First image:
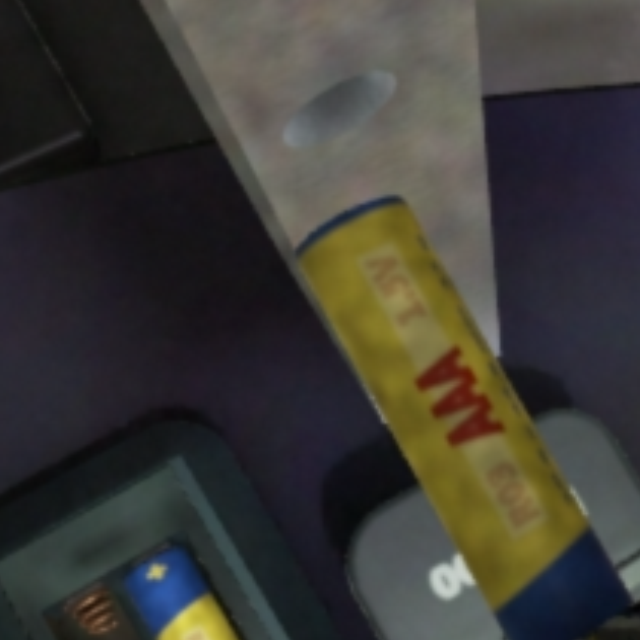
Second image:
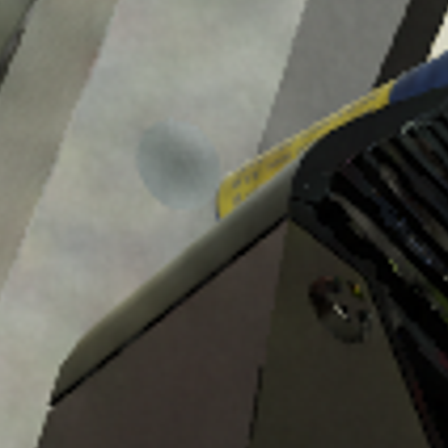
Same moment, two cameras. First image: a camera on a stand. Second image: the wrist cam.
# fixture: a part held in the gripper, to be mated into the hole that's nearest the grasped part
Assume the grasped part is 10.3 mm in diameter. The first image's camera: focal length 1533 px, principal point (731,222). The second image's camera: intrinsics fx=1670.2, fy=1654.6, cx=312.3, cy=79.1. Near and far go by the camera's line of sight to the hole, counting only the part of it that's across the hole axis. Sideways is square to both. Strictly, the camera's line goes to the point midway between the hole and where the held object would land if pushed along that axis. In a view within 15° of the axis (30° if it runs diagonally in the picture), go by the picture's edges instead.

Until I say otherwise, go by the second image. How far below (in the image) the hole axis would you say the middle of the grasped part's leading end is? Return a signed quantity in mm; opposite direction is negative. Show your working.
Leading end at (249,212), hole at (179,164)
Gap along the axis ≈ 12.3 mm
Pushed straight in, it lands at (196,237)
Its miss has a component of 73.3 px toward the bottom of the picture
Scale that way ≈ 8.18 px/mm
Offset = 73.3 / 8.18 = 9.0 mm
Final answer: 9.0

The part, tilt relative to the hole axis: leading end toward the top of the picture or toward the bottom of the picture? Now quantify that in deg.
down, 1°
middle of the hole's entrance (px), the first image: (340,109)
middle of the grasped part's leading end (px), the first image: (347,223)
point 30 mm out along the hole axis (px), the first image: (511,382)
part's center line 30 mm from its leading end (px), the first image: (522,533)
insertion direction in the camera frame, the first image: [-0.55, -0.82, 0.18]
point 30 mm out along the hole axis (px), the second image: (313,89)
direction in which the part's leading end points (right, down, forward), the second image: [-0.59, 0.36, 0.72]
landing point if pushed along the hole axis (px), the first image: (275,107)
